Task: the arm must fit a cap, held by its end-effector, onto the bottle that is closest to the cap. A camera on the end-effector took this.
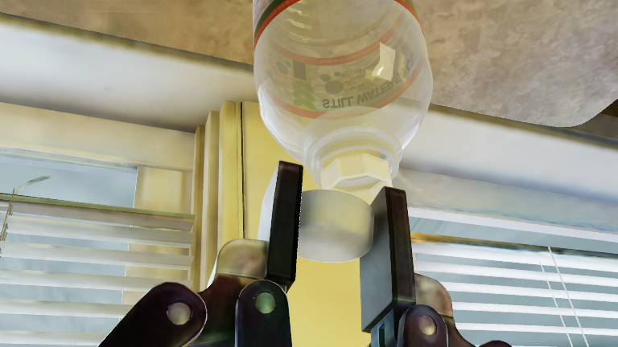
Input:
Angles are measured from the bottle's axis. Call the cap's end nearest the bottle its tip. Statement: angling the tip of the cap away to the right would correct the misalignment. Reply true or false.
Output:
false

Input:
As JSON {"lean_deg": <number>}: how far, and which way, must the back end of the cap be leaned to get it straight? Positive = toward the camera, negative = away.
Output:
{"lean_deg": 2}

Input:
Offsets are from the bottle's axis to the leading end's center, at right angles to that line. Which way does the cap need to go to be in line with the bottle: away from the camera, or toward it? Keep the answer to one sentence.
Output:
It needs to go away from the camera.

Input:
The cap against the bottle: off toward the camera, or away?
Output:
toward the camera

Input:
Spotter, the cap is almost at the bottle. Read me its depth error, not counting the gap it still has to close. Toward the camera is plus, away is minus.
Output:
+1.9 mm

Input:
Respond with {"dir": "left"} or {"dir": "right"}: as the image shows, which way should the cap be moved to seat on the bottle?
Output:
{"dir": "right"}

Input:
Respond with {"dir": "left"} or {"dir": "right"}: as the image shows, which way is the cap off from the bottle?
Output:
{"dir": "left"}
